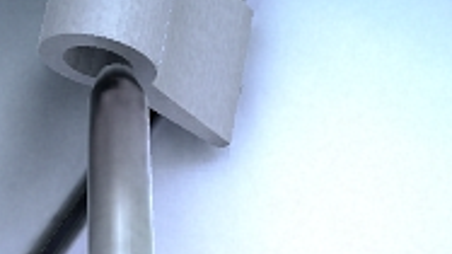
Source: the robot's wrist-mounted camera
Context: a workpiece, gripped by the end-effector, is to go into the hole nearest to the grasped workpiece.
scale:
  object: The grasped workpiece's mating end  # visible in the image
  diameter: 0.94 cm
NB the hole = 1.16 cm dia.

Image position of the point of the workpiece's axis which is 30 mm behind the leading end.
(120, 239)

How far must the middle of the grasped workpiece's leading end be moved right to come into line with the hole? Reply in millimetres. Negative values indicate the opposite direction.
-3

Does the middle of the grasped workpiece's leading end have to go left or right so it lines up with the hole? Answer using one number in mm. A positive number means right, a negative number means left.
-3

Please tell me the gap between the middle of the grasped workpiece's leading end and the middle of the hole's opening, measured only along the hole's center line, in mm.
2 mm

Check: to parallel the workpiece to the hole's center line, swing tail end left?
yes

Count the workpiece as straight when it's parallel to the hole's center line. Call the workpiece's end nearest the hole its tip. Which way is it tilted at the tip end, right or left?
left

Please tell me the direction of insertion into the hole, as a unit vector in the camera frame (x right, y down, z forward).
[0.18, -0.97, 0.14]

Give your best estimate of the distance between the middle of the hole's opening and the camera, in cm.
13.2 cm

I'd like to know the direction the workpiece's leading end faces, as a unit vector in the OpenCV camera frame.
[-0.03, -0.91, 0.42]

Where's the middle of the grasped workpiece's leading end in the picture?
(117, 76)

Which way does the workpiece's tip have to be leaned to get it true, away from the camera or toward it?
Toward

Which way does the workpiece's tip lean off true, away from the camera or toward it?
Away

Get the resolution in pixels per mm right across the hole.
6.2

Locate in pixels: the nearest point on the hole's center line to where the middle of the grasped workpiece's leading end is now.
(96, 72)

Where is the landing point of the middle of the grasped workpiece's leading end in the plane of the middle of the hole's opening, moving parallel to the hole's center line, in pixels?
(118, 67)

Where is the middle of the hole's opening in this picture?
(98, 63)

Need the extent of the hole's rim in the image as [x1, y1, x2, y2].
[62, 45, 133, 79]
